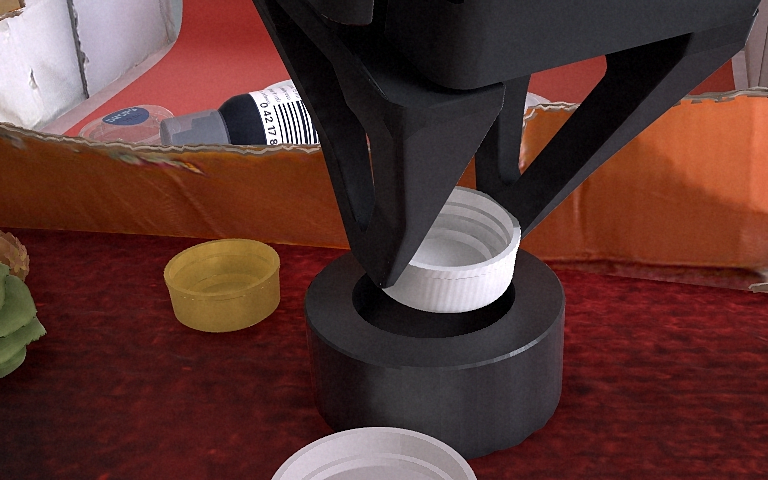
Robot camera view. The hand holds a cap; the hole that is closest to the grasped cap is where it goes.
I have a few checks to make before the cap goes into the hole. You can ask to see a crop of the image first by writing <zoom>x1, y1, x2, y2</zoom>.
<zoom>290, 120, 590, 420</zoom>
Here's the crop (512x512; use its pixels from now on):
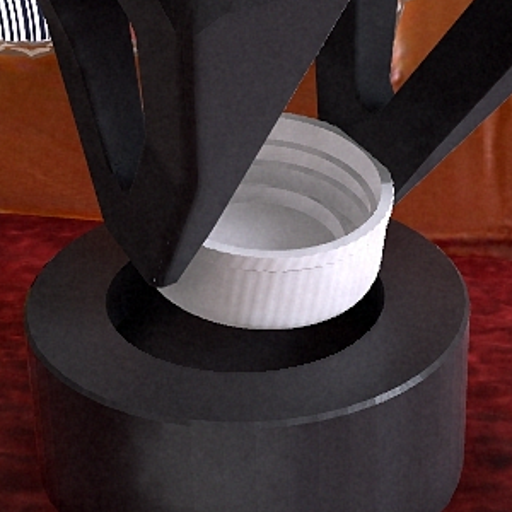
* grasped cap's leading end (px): (258, 259)
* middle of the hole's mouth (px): (244, 294)
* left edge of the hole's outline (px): (105, 298)
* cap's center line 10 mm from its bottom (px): (262, 201)
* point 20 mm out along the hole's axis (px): (240, 165)
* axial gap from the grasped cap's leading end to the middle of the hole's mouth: 3 mm
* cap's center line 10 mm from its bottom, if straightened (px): (256, 196)
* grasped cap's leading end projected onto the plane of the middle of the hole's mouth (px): (258, 277)

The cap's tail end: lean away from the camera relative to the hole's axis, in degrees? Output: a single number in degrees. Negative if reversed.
-7

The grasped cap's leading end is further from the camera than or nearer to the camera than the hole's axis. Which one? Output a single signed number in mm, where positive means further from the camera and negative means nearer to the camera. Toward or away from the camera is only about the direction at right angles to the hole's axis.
4

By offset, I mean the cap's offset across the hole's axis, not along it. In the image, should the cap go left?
Yes
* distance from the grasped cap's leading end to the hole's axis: 5 mm
